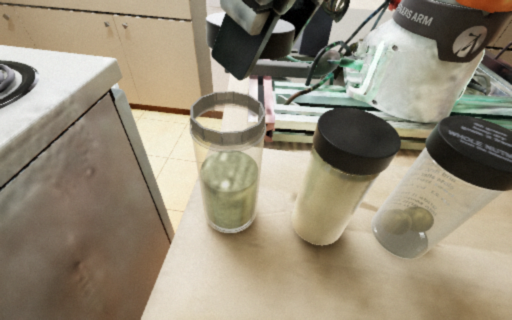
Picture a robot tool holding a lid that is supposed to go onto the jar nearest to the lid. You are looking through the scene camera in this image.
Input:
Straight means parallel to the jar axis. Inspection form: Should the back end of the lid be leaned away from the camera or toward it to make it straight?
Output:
The back end should be leaned 5° toward the camera.
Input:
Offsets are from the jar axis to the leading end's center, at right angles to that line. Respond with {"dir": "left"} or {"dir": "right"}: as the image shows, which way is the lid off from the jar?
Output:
{"dir": "right"}
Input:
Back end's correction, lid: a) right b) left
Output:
b
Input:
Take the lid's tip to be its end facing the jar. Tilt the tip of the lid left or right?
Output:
Right
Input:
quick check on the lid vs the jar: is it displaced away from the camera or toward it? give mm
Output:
away from the camera, 28.1 mm
